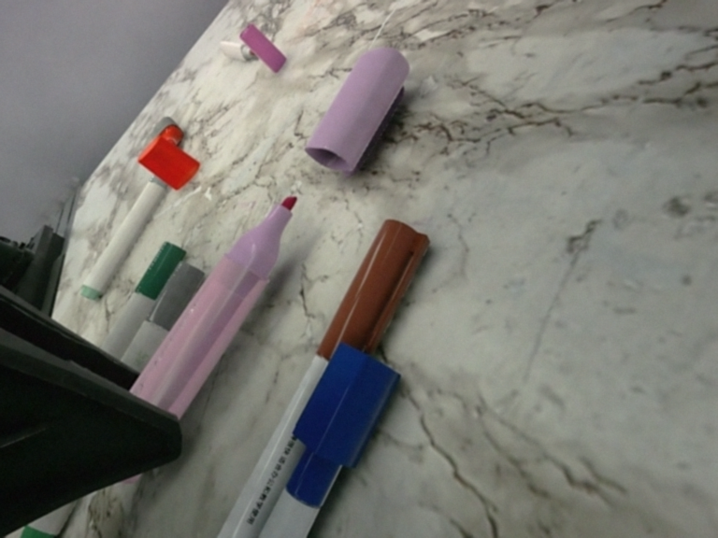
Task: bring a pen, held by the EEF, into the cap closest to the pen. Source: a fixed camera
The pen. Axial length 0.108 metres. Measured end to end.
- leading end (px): [294, 196]
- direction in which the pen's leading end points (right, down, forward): [0.53, -0.84, 0.14]
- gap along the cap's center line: 17.5 mm
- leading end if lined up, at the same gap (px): [303, 200]
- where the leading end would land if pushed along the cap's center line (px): [318, 155]

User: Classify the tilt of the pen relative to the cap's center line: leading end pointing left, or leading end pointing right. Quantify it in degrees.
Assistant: 3° right

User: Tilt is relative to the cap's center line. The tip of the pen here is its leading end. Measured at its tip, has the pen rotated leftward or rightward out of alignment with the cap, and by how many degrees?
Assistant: Rightward, 3°

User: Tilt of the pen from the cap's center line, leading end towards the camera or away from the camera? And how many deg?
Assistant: 1° away

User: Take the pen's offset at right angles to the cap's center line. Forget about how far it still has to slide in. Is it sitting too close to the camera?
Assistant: No

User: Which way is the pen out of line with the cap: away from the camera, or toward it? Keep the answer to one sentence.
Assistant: It is out of line away from the camera.
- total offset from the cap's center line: 4.8 mm
